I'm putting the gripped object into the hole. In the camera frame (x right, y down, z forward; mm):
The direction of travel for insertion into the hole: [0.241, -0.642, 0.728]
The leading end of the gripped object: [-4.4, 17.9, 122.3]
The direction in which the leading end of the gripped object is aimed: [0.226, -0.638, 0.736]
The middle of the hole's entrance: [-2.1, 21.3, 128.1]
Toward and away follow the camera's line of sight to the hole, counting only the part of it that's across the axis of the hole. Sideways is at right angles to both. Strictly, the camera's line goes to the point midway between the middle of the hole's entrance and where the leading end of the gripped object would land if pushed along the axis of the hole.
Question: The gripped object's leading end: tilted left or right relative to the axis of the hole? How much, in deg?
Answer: left, 1°
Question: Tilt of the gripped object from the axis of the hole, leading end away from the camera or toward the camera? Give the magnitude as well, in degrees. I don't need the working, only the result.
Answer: away, 1°
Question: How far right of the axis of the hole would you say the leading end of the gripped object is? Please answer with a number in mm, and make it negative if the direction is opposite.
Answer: -3.2
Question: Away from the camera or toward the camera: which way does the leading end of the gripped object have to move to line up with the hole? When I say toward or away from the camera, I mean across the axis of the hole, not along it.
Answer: away
